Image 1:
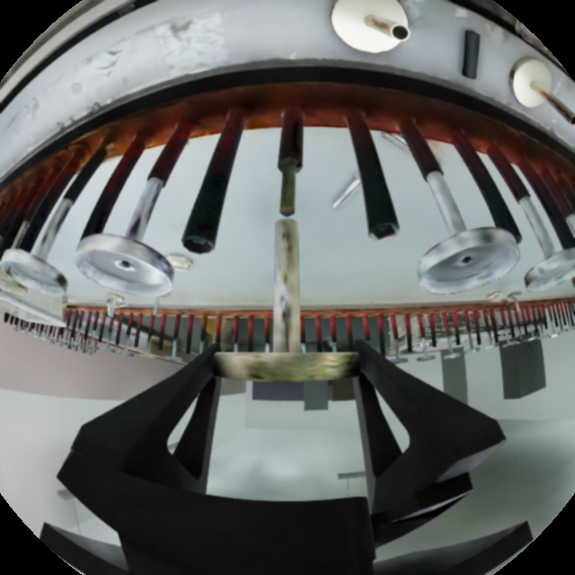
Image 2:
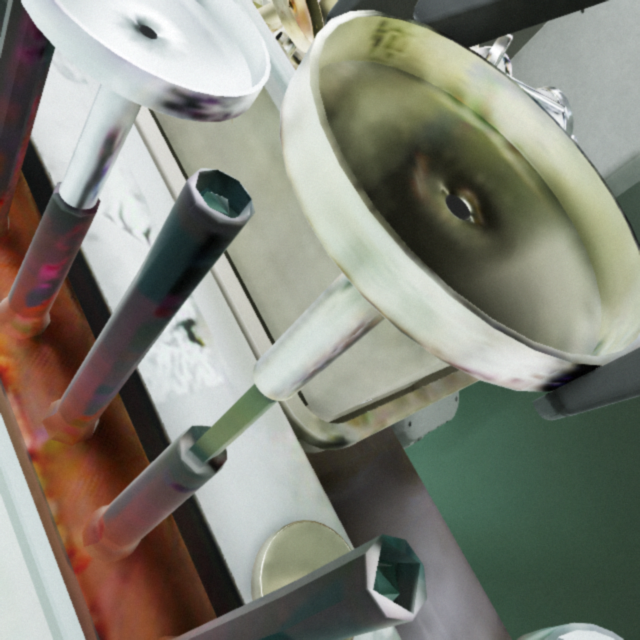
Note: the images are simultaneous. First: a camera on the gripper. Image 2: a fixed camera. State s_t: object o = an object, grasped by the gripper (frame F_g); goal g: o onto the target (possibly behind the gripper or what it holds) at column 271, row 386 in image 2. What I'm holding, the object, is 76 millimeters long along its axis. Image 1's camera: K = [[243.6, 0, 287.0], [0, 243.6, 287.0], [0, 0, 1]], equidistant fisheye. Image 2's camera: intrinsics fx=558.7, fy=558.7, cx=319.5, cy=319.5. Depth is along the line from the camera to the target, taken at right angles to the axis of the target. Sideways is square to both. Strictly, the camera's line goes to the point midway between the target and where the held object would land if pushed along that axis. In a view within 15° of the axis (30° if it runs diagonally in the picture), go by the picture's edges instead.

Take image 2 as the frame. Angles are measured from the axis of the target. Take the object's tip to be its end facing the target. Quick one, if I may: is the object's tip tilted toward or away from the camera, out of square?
Away
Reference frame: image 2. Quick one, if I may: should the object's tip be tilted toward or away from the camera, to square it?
Toward
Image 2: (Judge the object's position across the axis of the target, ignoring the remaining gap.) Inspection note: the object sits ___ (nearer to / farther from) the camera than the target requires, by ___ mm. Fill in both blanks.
Nearer to, 2.5 mm
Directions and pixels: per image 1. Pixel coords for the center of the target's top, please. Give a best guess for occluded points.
[287, 212]
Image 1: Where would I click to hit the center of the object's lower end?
[286, 224]
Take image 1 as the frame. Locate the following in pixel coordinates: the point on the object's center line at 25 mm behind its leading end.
[286, 268]
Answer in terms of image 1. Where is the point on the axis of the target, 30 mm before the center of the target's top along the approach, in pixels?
[286, 261]
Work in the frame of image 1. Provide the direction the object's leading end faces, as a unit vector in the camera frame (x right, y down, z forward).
[0.00, -0.96, 0.29]
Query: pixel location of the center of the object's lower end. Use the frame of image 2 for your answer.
[275, 377]
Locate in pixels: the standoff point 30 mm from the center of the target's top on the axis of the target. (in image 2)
[340, 328]
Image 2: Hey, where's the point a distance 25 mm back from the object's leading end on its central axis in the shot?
[327, 329]
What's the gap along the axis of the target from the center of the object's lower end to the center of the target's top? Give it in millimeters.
6.2 mm
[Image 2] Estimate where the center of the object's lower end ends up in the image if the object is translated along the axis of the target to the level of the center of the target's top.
[263, 388]
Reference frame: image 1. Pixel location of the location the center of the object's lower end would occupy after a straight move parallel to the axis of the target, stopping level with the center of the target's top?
[286, 215]
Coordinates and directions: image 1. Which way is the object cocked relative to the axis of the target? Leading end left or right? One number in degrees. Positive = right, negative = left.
-1
